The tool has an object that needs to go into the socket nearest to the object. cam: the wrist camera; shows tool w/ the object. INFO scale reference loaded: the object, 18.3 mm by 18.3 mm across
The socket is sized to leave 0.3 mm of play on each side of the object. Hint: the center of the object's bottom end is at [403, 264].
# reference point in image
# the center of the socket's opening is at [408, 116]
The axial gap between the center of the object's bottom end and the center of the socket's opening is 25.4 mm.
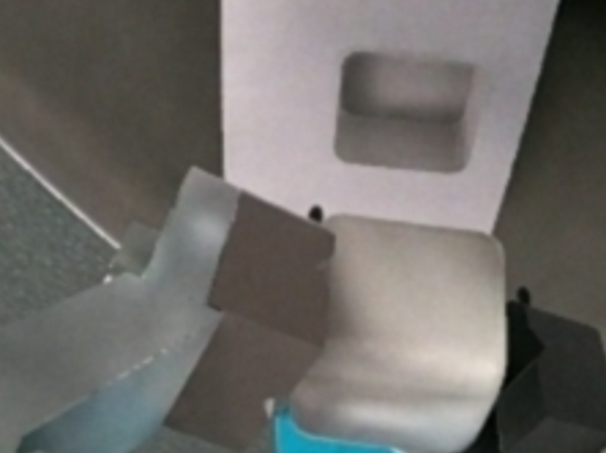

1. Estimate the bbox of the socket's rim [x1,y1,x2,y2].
[331, 48, 493, 175]
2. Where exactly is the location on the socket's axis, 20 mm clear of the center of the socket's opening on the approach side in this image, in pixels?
[407, 229]
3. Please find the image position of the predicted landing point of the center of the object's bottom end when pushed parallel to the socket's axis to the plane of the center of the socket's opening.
[405, 114]
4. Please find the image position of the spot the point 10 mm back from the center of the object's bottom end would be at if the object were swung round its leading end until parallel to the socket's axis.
[402, 343]
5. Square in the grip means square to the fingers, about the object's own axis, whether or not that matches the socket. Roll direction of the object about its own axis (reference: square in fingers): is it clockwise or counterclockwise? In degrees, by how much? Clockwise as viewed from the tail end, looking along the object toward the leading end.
21.3 deg counterclockwise
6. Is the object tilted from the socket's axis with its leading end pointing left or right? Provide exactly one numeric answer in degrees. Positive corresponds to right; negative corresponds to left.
3.8
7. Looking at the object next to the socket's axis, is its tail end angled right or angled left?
Left
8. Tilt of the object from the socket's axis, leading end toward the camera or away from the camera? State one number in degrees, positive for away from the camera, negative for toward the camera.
-1.4
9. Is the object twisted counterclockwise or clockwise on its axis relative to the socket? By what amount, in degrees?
0.7 deg counterclockwise
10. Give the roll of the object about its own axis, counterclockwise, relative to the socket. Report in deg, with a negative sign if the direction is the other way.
0.7
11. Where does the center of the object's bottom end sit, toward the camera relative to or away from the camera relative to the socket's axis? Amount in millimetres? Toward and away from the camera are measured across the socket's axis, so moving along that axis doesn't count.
0.3 mm toward
